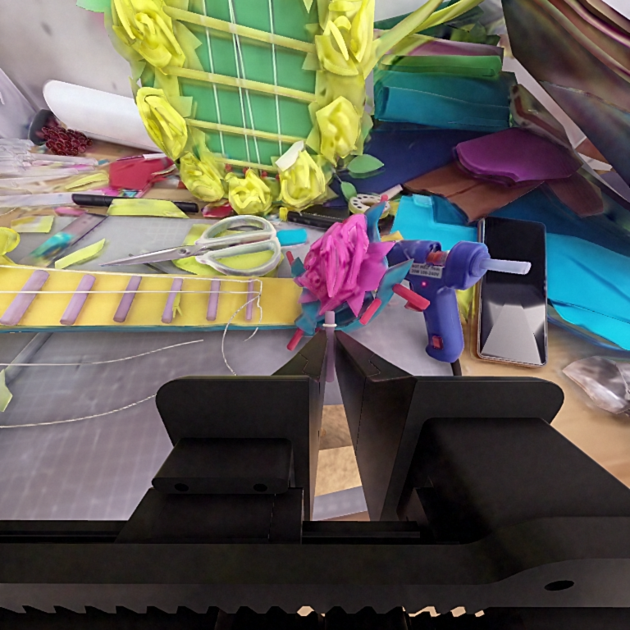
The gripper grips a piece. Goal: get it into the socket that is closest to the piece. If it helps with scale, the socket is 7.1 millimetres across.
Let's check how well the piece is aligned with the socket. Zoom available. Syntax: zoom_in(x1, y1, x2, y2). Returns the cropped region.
zoom_in(240, 310, 380, 450)
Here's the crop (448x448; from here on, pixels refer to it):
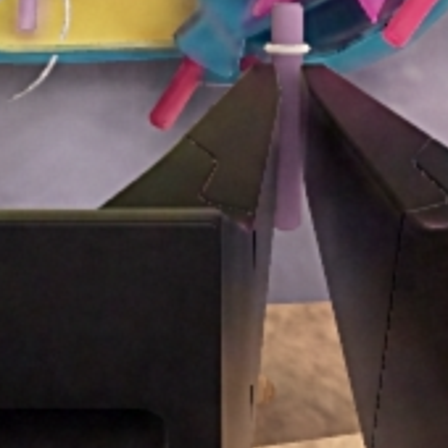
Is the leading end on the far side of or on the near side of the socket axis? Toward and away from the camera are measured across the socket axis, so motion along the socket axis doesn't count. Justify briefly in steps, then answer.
Leading end at (285, 226), socket at (255, 387)
Gap along the axis ≈ 27.3 mm
Pushed straight in, it lands at (257, 364)
Its miss has a component of 22.8 px to the far side
Scale that way ≈ 3.85 px/mm
Offset = 22.8 / 3.85 = 5.9 mm
Answer: Far side
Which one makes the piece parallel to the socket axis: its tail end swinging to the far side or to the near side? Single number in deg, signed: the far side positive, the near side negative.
-4
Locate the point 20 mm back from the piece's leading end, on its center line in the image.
(286, 115)
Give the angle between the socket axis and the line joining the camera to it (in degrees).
52
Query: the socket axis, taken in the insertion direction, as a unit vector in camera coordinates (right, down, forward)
[-0.18, 0.97, 0.13]
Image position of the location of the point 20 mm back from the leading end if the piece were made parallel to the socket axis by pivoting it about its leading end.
(308, 120)
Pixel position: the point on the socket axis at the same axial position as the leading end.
(285, 243)
